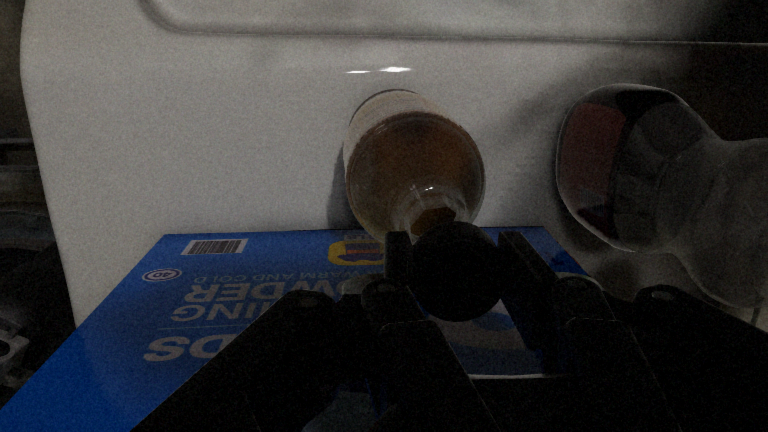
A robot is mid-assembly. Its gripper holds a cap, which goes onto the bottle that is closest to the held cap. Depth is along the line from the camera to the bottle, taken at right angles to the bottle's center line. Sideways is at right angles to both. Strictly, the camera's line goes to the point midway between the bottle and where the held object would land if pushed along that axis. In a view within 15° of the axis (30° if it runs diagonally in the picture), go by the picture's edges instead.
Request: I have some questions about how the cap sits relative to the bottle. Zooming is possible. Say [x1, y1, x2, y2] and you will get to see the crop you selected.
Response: [380, 150, 560, 330]
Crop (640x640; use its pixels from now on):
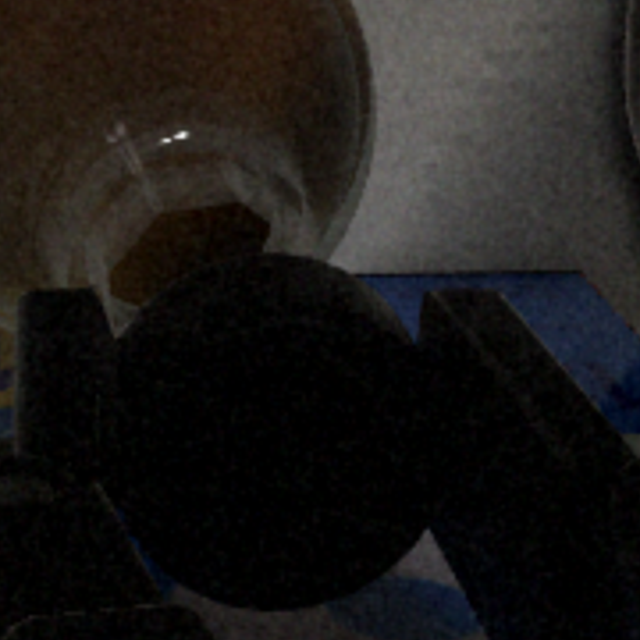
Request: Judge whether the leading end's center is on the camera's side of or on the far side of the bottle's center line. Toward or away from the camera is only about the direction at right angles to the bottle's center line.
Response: Far side
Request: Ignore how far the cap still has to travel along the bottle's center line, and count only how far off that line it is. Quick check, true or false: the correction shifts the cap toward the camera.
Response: True
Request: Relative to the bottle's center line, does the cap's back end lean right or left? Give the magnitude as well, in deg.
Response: Left, 0.1 degrees
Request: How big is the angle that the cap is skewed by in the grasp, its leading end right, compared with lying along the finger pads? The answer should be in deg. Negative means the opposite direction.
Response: -1.2
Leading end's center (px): (259, 405)
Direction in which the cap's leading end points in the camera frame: [-0.05, -0.32, 0.95]
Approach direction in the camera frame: [-0.06, -0.34, 0.94]
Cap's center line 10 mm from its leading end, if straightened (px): (281, 454)
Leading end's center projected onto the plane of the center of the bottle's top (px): (220, 316)
